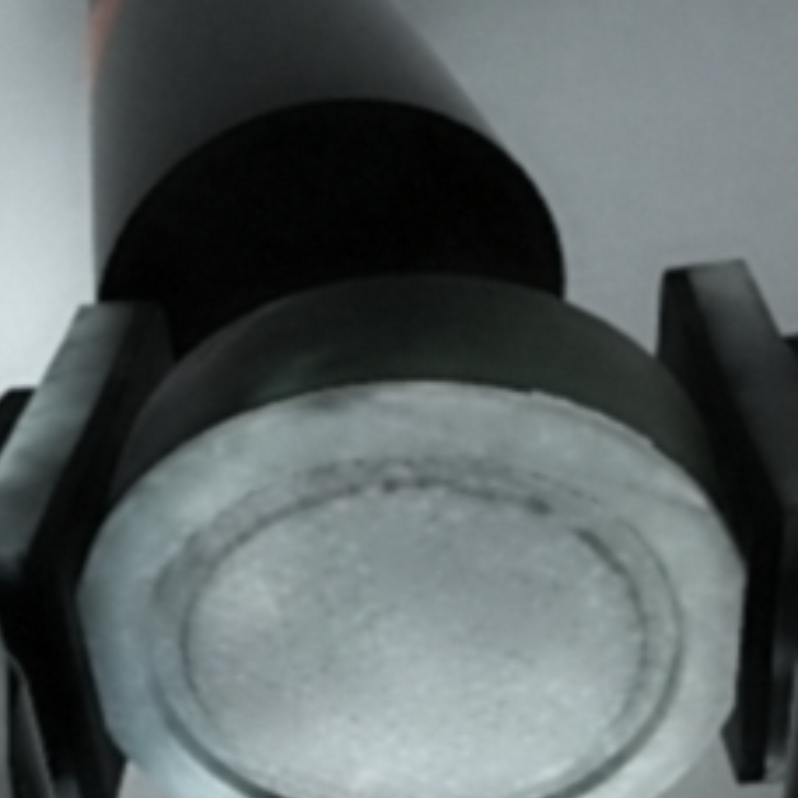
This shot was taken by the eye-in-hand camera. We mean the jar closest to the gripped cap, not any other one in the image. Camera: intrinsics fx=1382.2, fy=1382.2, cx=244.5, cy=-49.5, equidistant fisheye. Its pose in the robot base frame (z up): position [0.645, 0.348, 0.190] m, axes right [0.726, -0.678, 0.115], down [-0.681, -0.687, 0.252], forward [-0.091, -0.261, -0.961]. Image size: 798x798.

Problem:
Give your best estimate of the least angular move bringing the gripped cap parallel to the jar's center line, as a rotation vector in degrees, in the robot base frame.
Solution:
[9, 10, 0]
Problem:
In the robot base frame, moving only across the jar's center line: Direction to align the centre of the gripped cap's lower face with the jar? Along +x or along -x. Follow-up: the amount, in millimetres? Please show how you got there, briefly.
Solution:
Move right ≈ -0.2 mm, along [0.91, -0.42, 0.00]
Move to the far side ≈ -0.6 mm, along [-0.42, -0.91, 0.00]
x: -0.2 × 0.91 + -0.6 × -0.42 = 0.1 mm
Answer: +x, 0.1 mm
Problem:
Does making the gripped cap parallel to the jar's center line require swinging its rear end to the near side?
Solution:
No
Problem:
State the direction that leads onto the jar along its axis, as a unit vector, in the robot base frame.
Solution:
[0.00, 0.00, -1.00]
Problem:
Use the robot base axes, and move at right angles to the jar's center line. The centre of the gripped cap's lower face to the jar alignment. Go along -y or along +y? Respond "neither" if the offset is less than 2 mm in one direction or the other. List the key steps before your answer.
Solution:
Move right ≈ -0.2 mm, along [0.91, -0.42, 0.00]
Move to the far side ≈ -0.6 mm, along [-0.42, -0.91, 0.00]
y: -0.2 × -0.42 + -0.6 × -0.91 = 0.6 mm
Answer: neither
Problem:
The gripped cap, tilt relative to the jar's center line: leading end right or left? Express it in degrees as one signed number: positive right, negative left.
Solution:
13
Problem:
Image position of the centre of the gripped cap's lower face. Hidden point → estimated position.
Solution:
(417, 538)
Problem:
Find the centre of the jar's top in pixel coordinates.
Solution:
(336, 321)
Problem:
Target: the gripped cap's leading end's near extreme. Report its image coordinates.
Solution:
(332, 283)
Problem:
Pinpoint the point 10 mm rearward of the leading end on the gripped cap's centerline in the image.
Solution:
(414, 639)
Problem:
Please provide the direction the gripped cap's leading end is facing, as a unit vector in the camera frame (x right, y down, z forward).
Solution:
[0.12, -0.25, 0.96]
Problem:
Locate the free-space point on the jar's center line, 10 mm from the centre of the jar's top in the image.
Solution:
(359, 384)
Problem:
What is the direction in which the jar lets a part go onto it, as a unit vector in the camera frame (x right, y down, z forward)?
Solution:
[-0.12, -0.25, 0.96]
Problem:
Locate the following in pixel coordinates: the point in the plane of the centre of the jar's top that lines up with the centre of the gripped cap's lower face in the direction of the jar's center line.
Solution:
(340, 326)
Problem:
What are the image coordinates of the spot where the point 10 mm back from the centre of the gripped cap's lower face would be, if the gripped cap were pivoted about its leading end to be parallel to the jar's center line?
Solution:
(453, 637)
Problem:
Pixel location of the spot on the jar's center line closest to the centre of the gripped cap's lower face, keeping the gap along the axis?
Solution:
(412, 533)
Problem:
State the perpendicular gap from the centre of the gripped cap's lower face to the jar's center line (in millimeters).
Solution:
0.7 mm
